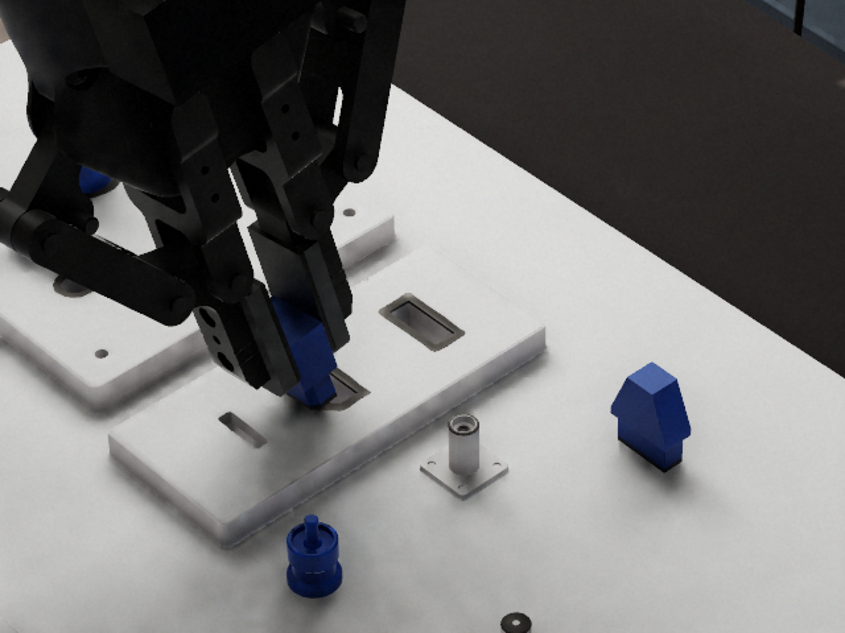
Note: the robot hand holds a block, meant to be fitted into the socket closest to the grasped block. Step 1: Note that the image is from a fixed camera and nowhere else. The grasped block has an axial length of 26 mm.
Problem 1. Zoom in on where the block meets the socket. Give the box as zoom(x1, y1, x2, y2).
zoom(200, 290, 380, 470)
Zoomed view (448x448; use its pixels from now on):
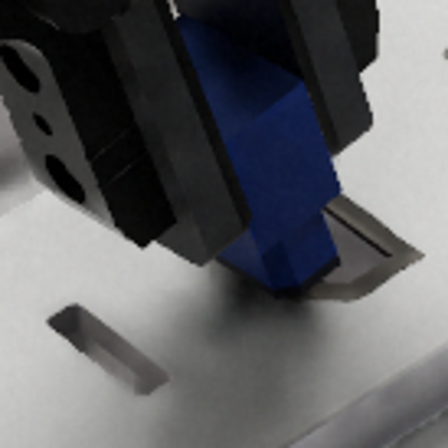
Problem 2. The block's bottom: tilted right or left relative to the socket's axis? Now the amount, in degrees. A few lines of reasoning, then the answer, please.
Bottom at (268, 256)
20 mm back along its center line: (218, 120)
If it were straight, that would be at (261, 116)
The difference has a component of 42.5 px left
At about 9.31 px/mm, that's 42.5 / 9.31 = 4.6 mm
Its upper end leans asin(4.6 / 20) = 13° that way, so its bottom points right
Answer: 13° right
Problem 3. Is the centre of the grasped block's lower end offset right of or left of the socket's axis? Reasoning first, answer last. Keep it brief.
Bottom at (268, 256), socket at (303, 234)
Gap along the axis ≈ 2.8 mm
Pushed straight in, it lands at (270, 275)
Its miss has a component of 35.1 px left
Scale that way ≈ 9.13 px/mm
Offset = 35.1 / 9.13 = 3.8 mm
Answer: Left
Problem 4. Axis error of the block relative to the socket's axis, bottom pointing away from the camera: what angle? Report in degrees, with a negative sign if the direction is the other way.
-1
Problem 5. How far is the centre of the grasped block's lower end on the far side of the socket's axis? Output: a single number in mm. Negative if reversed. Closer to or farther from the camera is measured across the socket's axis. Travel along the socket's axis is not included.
-6.2
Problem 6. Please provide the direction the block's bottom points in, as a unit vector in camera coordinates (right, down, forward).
[0.25, 0.74, 0.63]
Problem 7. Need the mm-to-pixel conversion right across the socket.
9.1
